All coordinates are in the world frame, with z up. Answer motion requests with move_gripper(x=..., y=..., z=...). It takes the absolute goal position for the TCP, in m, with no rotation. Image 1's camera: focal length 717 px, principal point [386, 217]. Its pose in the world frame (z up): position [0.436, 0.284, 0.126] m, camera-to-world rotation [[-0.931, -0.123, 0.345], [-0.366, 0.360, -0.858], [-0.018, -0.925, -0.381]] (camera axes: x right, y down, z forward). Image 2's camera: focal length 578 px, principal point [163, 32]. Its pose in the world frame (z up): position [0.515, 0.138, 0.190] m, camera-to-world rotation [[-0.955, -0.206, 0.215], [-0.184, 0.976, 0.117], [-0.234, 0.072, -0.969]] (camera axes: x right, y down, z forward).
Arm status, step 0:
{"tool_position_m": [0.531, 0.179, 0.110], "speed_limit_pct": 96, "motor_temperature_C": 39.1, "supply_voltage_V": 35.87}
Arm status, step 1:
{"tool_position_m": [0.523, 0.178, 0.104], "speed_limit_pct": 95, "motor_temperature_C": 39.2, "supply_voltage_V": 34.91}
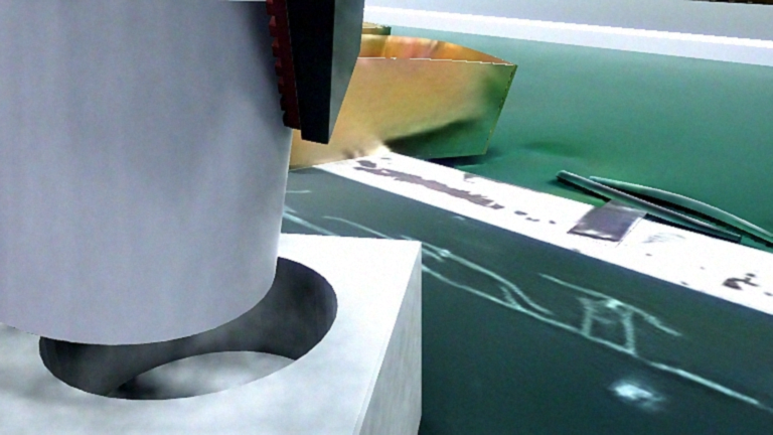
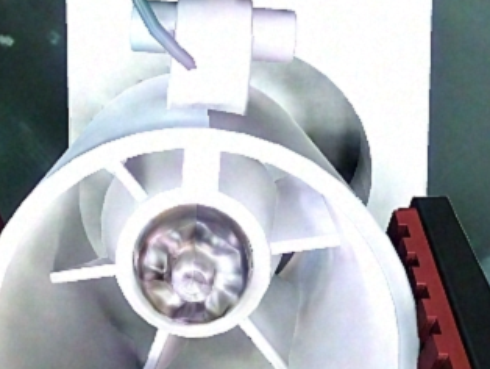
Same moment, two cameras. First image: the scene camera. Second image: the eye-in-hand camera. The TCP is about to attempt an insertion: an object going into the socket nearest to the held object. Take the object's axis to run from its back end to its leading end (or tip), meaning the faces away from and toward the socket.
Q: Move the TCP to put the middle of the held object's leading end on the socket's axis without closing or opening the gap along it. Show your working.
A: Now at [0.523, 0.178, 0.104]
Move by [-0.009, -0.006, 0.000]
x: 0.523 - 0.009 = 0.514
y: 0.178 - 0.006 = 0.172
z: 0.104 + 0.000 = 0.104
Answer: move_gripper(x=0.514, y=0.172, z=0.104)
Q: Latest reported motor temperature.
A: 39.2 C
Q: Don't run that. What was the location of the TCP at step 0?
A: [0.531, 0.179, 0.110]
